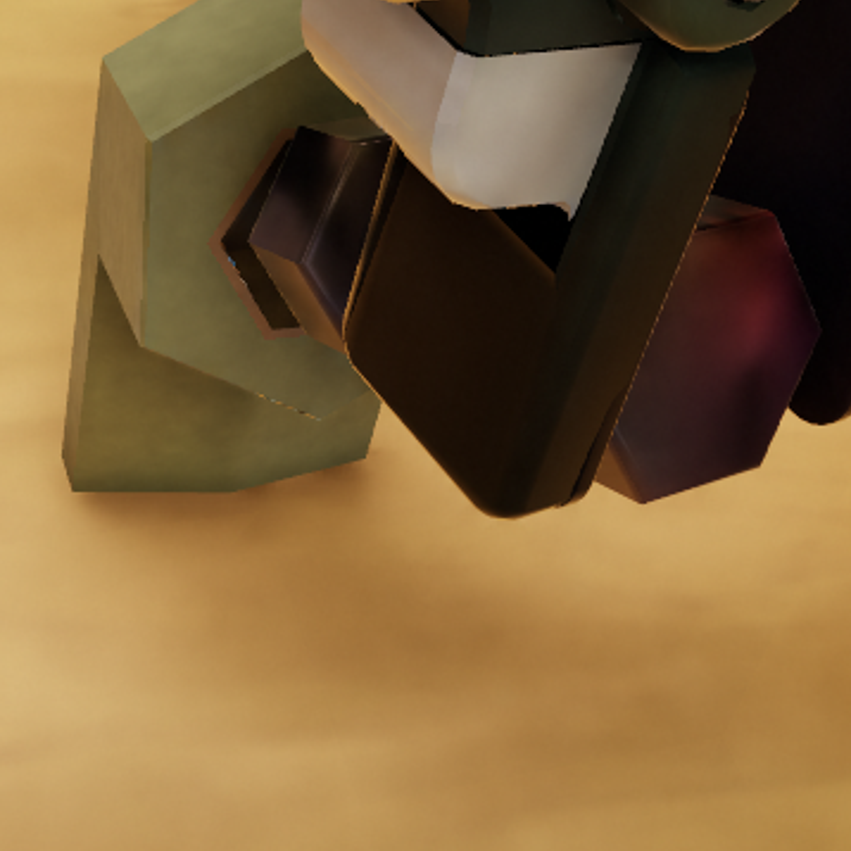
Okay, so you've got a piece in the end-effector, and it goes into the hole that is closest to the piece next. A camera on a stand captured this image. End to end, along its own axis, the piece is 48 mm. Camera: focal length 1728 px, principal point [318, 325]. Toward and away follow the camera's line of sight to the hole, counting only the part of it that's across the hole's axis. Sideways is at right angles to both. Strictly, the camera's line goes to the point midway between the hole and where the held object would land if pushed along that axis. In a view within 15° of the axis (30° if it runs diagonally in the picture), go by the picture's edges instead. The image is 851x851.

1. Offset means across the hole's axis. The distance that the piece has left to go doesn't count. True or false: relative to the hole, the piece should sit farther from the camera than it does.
True
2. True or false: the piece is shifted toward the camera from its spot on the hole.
True
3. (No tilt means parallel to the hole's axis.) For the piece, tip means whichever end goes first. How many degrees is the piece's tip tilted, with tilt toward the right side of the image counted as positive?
-18°
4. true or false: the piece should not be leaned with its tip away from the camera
true
